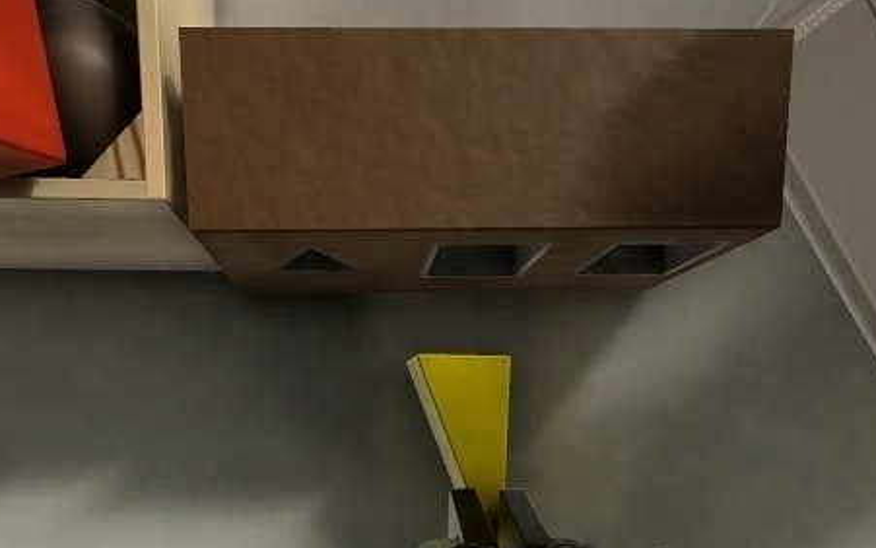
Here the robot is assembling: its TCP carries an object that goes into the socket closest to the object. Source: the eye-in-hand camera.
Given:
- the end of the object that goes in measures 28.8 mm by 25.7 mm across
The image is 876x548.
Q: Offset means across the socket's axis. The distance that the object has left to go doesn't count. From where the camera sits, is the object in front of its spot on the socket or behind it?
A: behind
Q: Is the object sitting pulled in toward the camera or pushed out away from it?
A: Pushed out away from the camera, 5 mm.
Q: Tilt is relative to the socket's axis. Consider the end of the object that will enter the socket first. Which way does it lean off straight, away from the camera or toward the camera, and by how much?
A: Toward the camera, 2.5°
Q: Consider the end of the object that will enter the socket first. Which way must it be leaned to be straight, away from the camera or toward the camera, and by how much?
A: Away from the camera, 2.5°
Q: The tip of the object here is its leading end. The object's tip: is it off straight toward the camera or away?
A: Toward, by 2.5°.
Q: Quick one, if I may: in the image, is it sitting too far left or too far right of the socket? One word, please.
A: left
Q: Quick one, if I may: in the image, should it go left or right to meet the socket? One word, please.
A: right
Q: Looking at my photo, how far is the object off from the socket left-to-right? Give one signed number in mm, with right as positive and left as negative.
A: -7 mm
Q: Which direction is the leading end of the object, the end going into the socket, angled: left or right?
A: right
